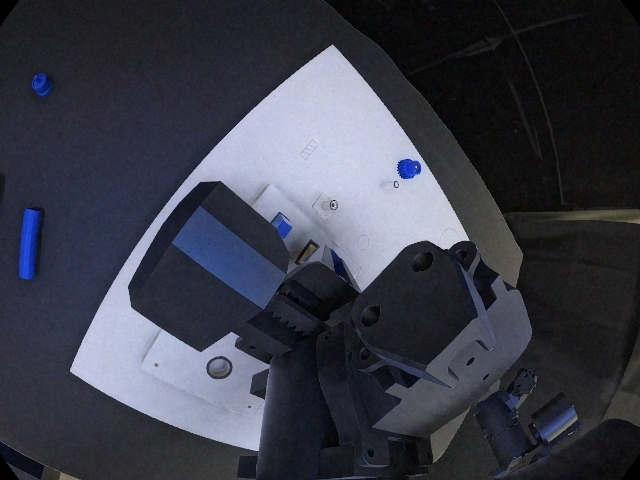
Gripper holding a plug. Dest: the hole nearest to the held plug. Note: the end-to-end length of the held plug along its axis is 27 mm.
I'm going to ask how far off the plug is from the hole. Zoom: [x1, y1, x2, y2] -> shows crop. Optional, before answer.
[250, 190, 350, 290]
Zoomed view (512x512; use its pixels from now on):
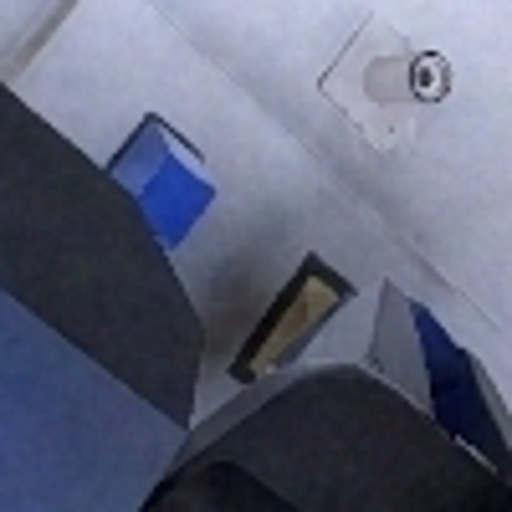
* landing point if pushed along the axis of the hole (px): [292, 335]
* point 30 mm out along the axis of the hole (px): [401, 364]
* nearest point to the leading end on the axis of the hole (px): [333, 346]
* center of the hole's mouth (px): [300, 337]
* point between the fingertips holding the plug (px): [393, 333]
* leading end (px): [324, 344]
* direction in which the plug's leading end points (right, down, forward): [-0.38, -0.17, 0.91]
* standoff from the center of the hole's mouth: 10.5 mm
